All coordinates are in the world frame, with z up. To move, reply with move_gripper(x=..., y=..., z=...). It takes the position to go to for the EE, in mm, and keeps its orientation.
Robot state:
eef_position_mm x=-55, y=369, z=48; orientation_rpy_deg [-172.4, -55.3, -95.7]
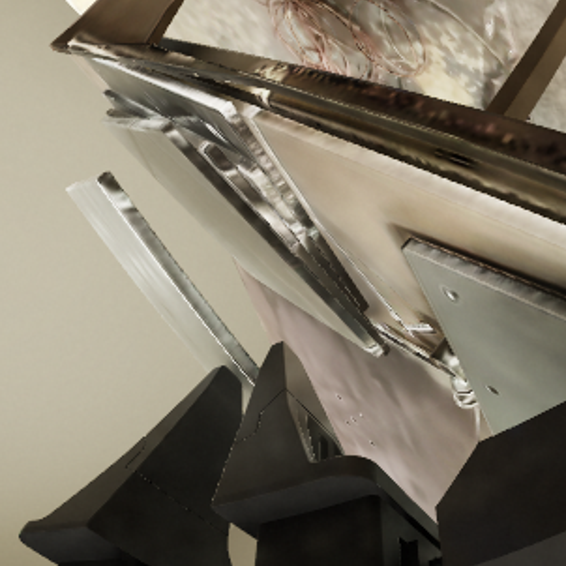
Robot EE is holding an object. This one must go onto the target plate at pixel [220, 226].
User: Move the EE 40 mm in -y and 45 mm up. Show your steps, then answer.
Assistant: Now at x=-55, y=369, z=48
Move by x=0, y=-40, z=45
x: -55 + 0 = -55
y: 369 - 40 = 329
z: 48 + 45 = 93
Final answer: move_gripper(x=-55, y=329, z=93)
